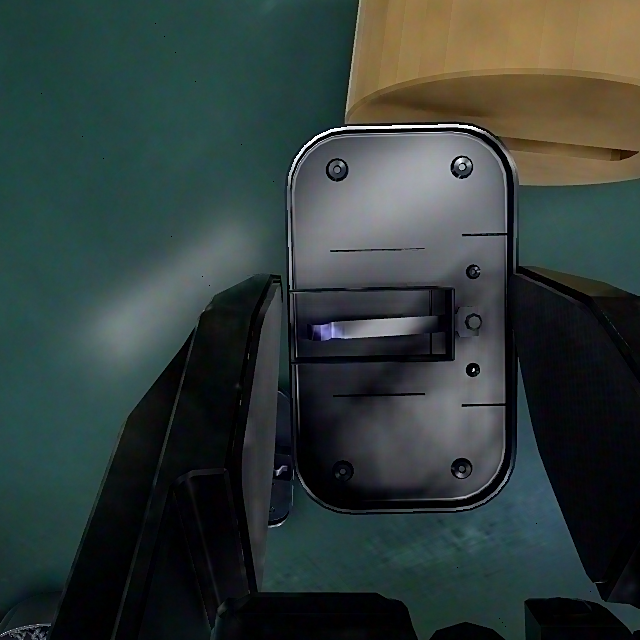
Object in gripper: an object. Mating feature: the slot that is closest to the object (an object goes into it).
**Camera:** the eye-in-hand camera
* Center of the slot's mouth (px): [517, 144]
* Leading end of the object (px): [399, 125]
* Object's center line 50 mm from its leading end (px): [402, 406]
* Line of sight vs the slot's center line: 73°
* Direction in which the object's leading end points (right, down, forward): [-0.02, -1.00, -0.09]
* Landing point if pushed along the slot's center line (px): [402, 104]
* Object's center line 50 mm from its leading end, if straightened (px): [363, 408]
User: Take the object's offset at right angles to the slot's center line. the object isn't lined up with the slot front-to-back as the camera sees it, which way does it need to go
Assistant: back, away from the camera
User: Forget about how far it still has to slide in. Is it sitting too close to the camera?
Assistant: Yes
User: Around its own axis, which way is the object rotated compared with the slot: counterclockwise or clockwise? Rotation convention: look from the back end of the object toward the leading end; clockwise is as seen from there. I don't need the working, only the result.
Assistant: Clockwise
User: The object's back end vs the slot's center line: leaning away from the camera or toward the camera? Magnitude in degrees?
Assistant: Away, 6°
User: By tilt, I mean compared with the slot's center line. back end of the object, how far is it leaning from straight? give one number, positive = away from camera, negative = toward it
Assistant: +6°
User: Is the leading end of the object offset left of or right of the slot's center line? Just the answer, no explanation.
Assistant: Left
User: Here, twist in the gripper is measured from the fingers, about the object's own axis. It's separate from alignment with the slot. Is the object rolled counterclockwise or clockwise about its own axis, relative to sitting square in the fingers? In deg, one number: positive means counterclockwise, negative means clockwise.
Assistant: -2
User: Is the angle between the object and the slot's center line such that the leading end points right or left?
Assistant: Left
